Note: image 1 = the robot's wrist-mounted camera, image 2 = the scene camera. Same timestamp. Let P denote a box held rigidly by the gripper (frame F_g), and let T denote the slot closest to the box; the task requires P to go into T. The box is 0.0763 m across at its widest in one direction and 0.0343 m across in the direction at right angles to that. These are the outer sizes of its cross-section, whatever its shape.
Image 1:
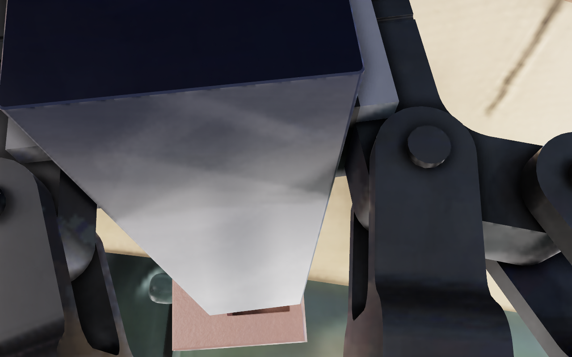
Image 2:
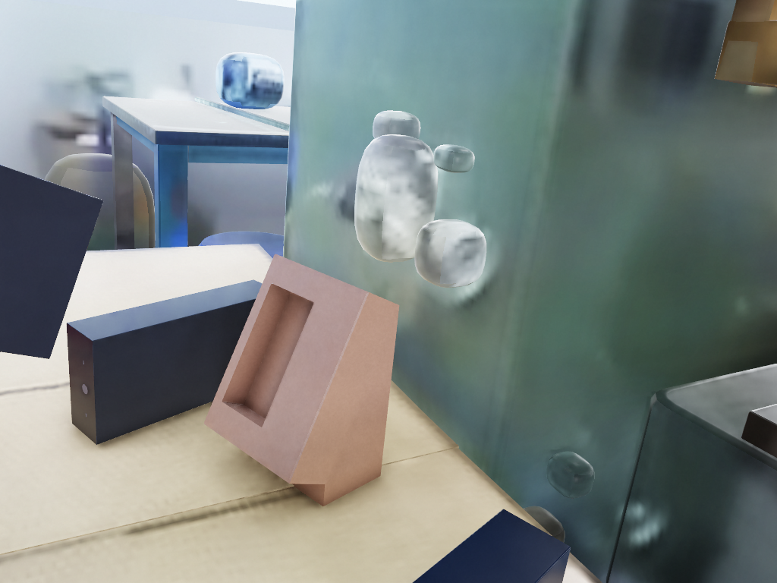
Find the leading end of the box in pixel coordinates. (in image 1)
(245, 212)
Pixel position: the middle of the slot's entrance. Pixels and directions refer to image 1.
(255, 249)
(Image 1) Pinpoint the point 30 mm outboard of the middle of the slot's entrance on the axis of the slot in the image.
(248, 239)
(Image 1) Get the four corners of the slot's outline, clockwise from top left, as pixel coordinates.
(223, 192), (281, 187), (289, 311), (227, 316)
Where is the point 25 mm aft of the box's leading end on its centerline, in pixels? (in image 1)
(241, 190)
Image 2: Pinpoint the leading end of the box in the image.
(62, 272)
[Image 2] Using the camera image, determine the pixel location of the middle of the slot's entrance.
(266, 353)
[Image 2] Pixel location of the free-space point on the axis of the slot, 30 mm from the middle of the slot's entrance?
(231, 344)
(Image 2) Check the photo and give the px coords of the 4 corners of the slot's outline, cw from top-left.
(271, 283), (314, 302), (261, 427), (221, 401)
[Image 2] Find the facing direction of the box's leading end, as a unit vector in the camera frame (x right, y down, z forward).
[0.62, 0.22, 0.75]
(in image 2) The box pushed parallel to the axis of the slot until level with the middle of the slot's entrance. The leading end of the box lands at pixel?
(259, 328)
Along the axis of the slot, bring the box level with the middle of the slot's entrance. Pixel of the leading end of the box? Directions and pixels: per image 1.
(278, 265)
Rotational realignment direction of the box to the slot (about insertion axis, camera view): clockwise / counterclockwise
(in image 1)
clockwise
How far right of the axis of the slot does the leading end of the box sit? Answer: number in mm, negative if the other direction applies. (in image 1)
15.0
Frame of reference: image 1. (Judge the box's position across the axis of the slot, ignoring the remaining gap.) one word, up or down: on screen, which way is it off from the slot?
down
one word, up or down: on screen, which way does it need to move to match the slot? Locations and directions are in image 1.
up
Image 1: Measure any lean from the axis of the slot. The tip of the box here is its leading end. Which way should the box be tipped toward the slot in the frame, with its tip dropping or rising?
rising
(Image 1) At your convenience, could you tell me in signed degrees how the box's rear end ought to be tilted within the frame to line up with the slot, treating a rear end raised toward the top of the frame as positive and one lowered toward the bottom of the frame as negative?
-3°
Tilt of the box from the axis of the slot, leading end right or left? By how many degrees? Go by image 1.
5° left
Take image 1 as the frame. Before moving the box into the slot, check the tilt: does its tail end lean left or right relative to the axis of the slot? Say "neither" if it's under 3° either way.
right
